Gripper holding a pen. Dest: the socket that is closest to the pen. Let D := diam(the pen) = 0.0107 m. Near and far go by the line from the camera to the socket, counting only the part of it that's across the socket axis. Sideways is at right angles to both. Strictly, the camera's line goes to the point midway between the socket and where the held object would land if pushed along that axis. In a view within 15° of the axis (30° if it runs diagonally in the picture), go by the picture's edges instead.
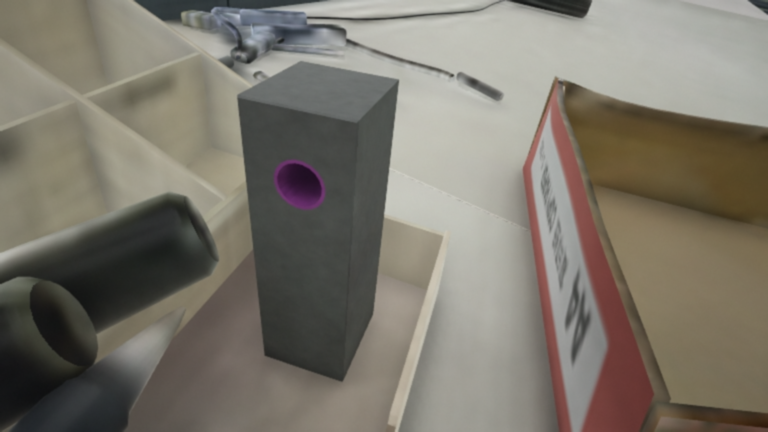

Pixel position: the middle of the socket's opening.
(299, 185)
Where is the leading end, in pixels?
(183, 308)
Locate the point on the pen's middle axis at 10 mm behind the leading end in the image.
(139, 356)
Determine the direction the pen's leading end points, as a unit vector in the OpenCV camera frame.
[0.30, -0.55, 0.78]
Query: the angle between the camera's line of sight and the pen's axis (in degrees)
62
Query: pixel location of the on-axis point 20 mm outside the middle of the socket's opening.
(254, 232)
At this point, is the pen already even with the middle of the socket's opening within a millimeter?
No
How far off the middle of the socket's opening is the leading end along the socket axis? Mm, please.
40.2 mm
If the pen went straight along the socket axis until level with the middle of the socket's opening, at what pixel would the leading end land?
(293, 192)
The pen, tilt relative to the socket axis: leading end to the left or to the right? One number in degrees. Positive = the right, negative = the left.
-1
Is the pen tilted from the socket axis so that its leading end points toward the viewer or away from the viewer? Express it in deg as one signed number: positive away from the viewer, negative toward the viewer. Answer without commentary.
-1
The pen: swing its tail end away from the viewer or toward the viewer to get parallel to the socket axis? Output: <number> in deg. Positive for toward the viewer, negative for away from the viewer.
1
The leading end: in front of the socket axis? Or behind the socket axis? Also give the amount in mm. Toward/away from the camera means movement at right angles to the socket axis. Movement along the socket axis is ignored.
2.8 mm behind
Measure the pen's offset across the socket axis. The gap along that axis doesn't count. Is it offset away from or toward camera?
Away
